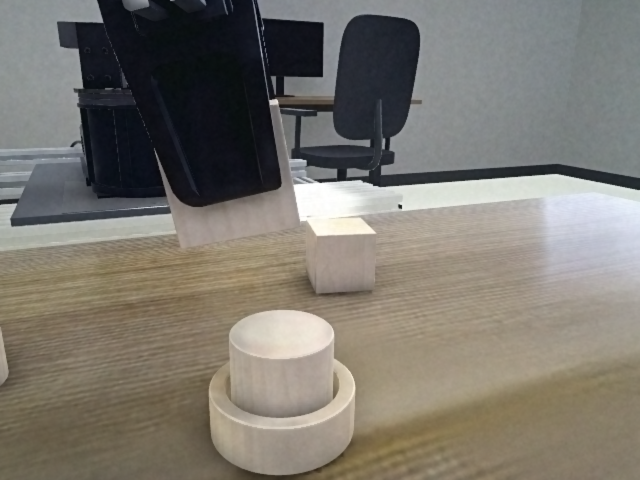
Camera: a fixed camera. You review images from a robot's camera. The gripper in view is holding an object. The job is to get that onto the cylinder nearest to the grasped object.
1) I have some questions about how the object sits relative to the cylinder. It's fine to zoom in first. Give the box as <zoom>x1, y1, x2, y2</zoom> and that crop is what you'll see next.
<zoom>120, 80, 430, 390</zoom>
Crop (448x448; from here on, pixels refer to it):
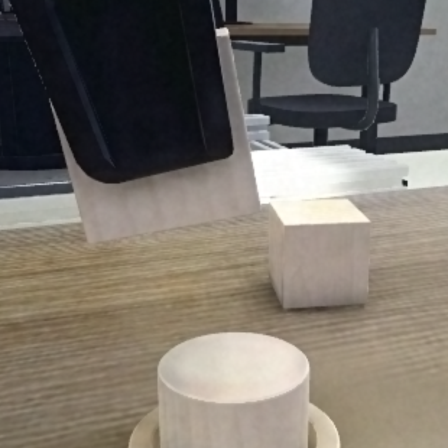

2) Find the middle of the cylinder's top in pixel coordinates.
[234, 362]

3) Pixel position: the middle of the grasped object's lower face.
[179, 205]

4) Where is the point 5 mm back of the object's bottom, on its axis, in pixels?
[174, 179]

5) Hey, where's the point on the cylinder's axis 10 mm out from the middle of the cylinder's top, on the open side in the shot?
[233, 314]

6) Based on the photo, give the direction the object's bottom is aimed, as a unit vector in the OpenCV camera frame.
[0.16, 0.94, 0.31]

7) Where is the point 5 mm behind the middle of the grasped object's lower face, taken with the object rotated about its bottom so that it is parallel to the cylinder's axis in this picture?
[179, 179]

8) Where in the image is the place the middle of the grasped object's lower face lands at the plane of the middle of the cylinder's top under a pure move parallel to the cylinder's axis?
[183, 354]

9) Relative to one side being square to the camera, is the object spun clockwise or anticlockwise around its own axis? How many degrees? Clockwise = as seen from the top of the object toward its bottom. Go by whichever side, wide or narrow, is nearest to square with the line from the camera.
Clockwise, 6 degrees

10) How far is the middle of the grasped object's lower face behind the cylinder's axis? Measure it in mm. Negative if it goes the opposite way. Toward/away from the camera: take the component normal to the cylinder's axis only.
4

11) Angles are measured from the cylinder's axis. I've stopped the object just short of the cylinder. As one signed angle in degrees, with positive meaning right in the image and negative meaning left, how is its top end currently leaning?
-10°

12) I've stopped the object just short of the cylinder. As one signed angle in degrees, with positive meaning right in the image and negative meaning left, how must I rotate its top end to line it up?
10°
